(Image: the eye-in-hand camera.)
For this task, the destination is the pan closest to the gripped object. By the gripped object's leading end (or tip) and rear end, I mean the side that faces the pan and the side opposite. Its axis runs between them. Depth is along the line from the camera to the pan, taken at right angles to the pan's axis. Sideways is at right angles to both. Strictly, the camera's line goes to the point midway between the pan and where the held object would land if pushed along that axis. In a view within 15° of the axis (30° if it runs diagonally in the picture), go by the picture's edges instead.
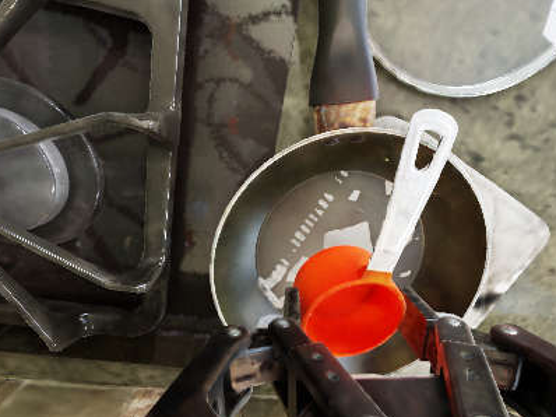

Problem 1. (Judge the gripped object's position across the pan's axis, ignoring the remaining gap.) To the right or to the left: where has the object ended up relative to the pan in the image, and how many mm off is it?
To the left, 11 mm

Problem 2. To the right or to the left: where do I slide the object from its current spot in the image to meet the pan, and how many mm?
To the right, 11 mm

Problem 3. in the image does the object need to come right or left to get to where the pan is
right

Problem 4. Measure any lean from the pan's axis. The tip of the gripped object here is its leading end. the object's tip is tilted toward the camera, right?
yes

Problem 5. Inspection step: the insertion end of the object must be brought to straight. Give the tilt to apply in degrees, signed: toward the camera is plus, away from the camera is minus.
-12°

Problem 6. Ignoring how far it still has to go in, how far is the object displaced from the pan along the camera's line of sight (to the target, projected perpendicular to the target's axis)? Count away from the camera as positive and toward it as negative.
-25 mm

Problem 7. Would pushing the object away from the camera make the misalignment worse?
No
